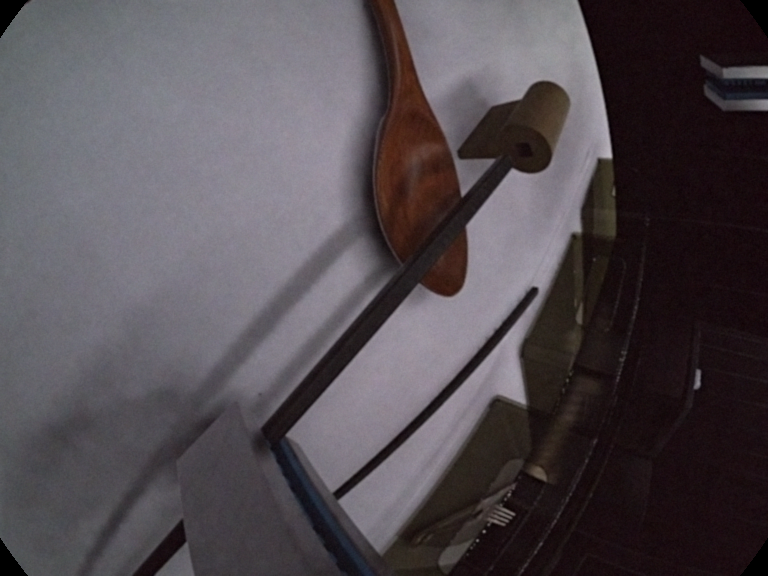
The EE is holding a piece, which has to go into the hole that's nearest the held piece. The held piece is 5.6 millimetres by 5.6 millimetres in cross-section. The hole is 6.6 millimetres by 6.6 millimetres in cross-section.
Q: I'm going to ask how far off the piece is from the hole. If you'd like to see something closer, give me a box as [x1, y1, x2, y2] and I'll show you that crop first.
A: [460, 110, 560, 210]
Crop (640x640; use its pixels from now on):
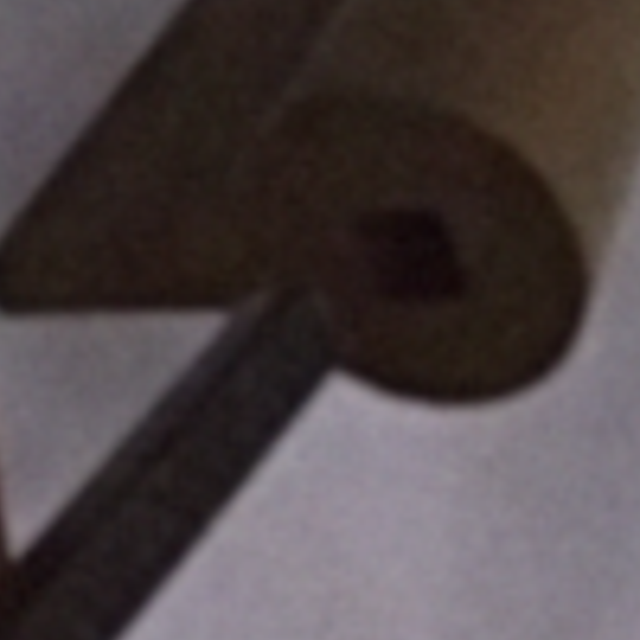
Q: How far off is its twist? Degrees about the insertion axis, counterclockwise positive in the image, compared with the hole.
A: +15
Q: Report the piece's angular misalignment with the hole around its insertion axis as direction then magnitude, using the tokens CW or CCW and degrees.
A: CCW 15
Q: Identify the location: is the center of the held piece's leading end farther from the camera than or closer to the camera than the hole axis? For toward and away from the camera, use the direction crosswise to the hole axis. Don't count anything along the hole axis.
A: Farther
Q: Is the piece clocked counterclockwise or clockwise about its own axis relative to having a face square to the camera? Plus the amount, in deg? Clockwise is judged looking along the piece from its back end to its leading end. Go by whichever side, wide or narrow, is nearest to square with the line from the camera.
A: Clockwise, 24 degrees
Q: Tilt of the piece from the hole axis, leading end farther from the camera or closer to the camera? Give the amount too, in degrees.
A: Farther, 4 degrees
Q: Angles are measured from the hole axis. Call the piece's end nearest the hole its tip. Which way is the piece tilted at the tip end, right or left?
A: Right
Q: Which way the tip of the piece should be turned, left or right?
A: It should be turned to the left.
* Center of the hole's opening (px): (407, 257)
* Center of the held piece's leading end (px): (300, 322)
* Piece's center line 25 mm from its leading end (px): (113, 544)
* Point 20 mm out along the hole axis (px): (304, 451)
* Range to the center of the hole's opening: 12.6 cm
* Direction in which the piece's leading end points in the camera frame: [0.62, -0.70, 0.36]
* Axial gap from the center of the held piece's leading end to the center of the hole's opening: 7 mm
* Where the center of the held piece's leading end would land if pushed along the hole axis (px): (334, 263)
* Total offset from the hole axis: 5 mm
